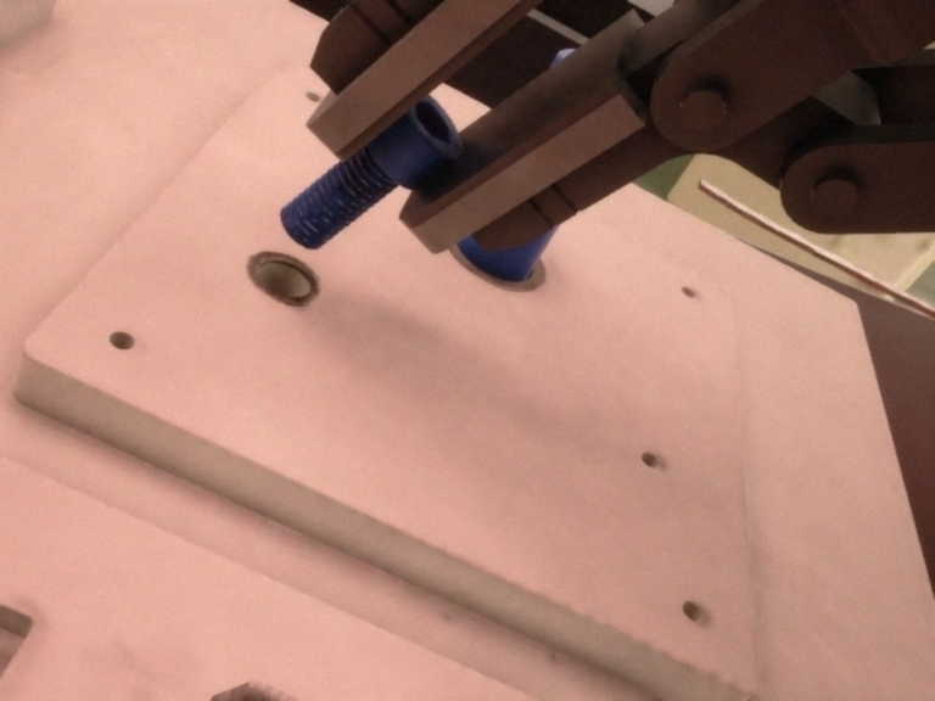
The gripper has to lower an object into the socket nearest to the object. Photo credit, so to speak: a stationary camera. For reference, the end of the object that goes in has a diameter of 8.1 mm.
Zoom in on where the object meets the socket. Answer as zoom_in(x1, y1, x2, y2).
zoom_in(190, 30, 590, 430)
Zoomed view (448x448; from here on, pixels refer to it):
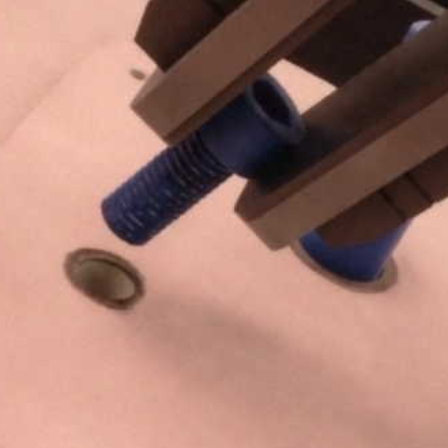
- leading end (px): [123, 222]
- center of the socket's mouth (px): [106, 278]
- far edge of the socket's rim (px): [113, 261]
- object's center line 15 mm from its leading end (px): [199, 160]
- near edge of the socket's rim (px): [98, 295]
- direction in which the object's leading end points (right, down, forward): [-0.74, 0.48, 0.48]

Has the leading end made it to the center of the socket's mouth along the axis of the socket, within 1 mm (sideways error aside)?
no
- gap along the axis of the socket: 11.6 mm
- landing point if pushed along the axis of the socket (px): [95, 285]

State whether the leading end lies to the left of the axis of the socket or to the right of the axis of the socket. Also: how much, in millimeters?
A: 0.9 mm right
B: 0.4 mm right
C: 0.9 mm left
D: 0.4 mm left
C

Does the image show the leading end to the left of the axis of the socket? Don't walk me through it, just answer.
yes

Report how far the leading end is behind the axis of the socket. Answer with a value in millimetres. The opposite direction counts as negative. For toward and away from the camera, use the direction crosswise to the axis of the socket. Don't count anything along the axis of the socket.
-2.6

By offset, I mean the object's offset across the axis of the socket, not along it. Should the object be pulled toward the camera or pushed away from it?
pushed

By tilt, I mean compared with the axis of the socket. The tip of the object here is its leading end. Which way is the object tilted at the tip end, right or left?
Left

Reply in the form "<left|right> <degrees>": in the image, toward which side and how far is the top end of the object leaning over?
right 23

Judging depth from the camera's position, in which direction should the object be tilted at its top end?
Away from the camera's position
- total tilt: 23°
